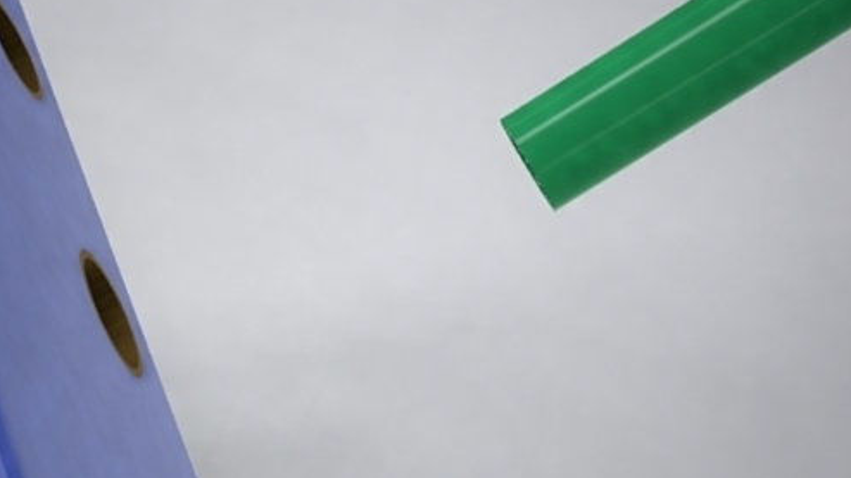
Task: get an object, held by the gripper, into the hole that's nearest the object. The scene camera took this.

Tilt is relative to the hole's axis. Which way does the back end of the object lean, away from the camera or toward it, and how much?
Away from the camera, 2 degrees.
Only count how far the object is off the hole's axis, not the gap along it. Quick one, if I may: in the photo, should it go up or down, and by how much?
Up, 4 mm
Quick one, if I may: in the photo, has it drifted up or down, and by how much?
Down, 4 mm
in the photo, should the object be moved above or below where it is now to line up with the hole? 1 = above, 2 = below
1
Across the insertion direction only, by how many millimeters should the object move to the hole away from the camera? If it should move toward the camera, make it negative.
-1 mm
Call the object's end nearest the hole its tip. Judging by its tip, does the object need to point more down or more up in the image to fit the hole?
up
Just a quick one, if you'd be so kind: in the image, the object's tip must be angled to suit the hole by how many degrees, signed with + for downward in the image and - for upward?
-6°
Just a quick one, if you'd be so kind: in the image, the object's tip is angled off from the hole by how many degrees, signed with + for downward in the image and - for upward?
+6°
